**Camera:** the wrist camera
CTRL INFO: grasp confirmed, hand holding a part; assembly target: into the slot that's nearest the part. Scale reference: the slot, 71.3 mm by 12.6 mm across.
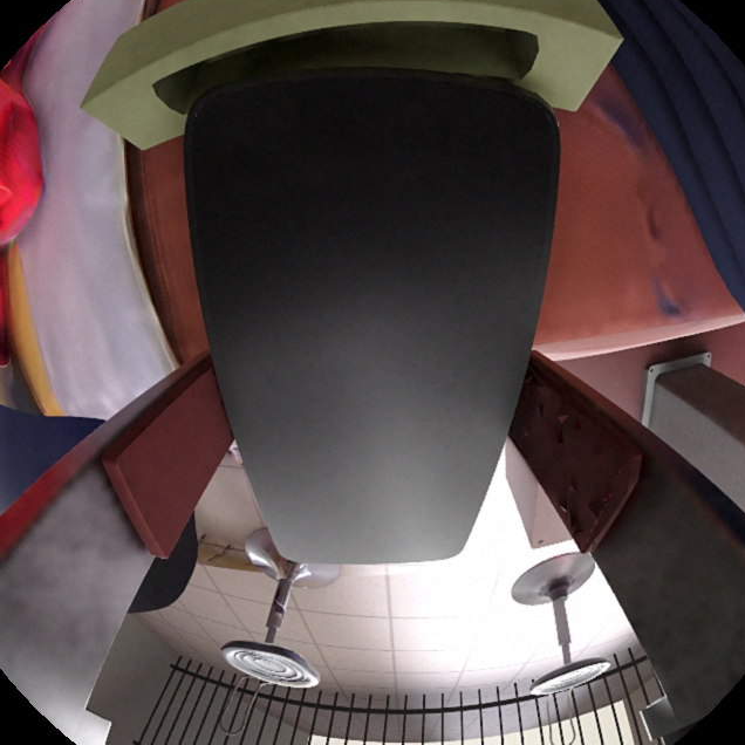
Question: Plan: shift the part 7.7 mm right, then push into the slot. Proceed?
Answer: Not yet. That move goes the wrong way. Tilt the part's rear end 27° to the near side, pivoting on its leading end. Roll it 8° counterclockwise, as seen from its rear end. Shift the part 7.7 mm left. Then slide it straight in.
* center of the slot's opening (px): (330, 53)
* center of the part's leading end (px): (374, 70)
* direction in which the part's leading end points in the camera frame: [0.01, -0.86, -0.51]
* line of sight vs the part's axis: 68°
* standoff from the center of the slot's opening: 3.6 mm
